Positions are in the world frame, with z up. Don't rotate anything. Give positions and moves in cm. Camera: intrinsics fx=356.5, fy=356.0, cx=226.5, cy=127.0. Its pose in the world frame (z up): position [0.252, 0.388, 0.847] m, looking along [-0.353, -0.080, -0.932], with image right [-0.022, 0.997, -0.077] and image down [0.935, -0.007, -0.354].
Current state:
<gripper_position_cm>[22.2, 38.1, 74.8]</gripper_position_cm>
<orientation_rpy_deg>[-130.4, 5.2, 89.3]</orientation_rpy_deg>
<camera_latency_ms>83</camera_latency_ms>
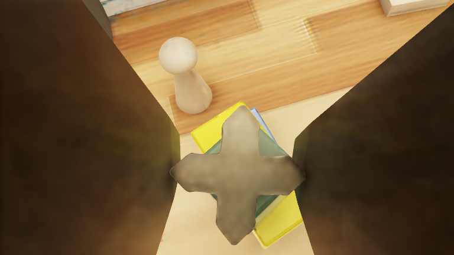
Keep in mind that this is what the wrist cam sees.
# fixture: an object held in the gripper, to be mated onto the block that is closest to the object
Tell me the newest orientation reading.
[-130.4, 5.2, 89.3]
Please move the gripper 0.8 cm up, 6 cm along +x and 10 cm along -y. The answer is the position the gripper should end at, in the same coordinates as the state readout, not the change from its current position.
[28.2, 28.1, 75.6]
